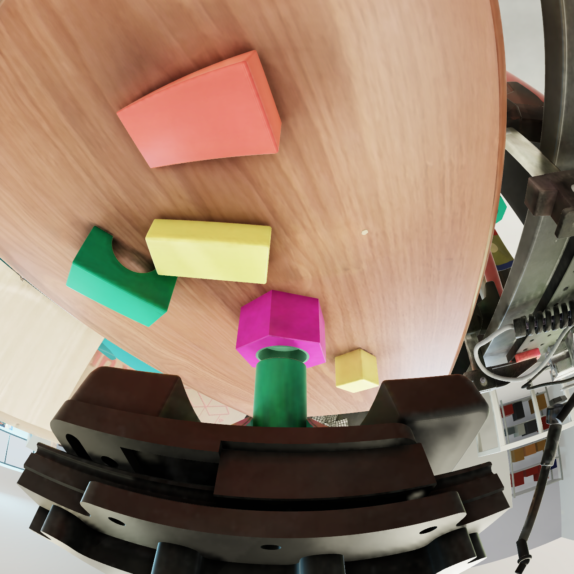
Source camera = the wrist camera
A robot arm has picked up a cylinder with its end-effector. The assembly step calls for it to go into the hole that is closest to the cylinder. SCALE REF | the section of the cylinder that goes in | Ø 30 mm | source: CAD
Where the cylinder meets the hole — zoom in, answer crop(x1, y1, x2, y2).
crop(170, 300, 340, 470)
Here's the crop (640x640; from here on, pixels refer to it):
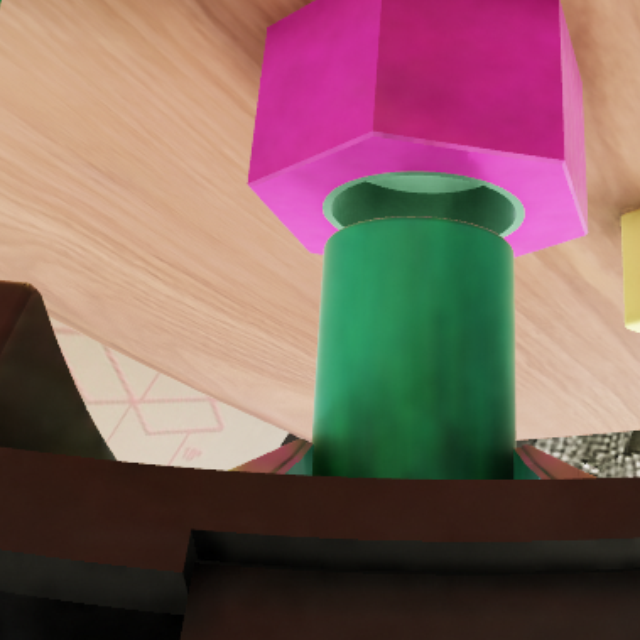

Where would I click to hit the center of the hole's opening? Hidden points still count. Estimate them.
(423, 214)

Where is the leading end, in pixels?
(419, 250)

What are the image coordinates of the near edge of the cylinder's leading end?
(420, 214)

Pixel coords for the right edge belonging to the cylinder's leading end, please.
(513, 252)

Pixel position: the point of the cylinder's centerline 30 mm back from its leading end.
(413, 436)

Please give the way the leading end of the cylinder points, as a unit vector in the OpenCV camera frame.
[0.02, -0.81, 0.59]

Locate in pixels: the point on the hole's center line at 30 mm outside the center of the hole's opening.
(417, 381)

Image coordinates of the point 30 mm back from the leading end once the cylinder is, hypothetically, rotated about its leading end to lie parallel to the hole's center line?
(411, 436)

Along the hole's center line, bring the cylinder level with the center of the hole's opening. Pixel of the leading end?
(421, 180)

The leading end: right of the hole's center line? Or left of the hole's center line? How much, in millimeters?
Left, 0.5 mm

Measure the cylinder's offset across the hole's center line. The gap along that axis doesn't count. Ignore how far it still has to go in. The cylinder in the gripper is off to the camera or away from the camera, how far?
To the camera, 14.1 mm.

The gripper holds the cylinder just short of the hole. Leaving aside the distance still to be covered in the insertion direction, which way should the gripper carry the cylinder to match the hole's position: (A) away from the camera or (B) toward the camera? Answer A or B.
A
